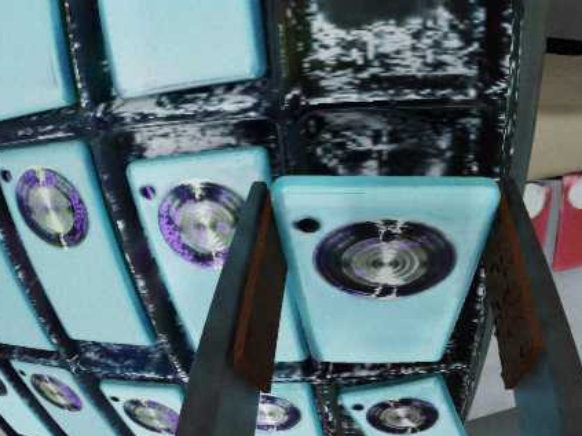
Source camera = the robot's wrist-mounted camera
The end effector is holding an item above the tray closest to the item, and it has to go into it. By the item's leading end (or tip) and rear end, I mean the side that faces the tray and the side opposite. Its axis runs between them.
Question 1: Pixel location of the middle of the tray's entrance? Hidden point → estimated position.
(398, 268)

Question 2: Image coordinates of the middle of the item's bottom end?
(380, 289)

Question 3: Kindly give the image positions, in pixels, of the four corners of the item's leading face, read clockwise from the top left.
(271, 173), (499, 174), (440, 348), (313, 349)

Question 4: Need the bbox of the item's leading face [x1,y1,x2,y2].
[271, 173, 499, 349]

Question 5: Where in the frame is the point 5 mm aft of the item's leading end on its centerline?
(381, 302)

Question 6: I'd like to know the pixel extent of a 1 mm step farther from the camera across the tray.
2.0

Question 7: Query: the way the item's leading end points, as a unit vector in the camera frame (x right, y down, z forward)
[-0.01, -0.72, 0.70]

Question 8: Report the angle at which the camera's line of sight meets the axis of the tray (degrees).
38°

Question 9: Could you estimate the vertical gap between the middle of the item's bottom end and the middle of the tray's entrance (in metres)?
0.0201 m

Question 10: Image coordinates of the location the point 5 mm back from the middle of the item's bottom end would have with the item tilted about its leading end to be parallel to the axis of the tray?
(382, 298)

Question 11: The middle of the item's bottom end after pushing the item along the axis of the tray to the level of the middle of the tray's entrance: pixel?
(375, 254)

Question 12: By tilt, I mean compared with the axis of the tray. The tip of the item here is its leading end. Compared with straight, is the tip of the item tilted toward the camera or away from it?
The tip is tilted 18° toward the camera.

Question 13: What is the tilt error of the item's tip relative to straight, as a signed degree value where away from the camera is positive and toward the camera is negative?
-18°

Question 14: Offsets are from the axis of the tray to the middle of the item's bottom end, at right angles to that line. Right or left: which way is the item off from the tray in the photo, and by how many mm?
Left, 7.4 mm

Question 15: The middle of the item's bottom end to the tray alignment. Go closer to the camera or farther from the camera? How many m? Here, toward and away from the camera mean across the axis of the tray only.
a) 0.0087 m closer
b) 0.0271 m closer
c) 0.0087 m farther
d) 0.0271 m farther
c

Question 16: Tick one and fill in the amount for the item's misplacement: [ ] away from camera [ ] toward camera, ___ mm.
Toward camera, 8.7 mm

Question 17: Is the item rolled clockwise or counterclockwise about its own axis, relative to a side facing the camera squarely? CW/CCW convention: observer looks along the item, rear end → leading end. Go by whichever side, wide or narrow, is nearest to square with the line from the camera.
Clockwise

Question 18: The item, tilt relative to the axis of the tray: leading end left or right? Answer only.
Right

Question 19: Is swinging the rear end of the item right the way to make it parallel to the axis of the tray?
Yes

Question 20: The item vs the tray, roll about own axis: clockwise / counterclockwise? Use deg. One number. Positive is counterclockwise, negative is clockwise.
-1
